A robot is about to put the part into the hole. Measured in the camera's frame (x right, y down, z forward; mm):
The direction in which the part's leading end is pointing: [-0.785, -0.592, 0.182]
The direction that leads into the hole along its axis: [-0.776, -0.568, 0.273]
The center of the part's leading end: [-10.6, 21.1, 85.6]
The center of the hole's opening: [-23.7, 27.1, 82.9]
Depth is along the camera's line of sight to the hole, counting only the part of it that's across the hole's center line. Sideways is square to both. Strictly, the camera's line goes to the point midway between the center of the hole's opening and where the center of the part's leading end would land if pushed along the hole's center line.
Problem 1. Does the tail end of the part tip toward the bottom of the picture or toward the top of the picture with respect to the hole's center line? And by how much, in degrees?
Up, 1.1°
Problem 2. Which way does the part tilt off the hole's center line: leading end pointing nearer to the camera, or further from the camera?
Nearer
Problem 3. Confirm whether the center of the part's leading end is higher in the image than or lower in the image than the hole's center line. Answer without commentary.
Higher
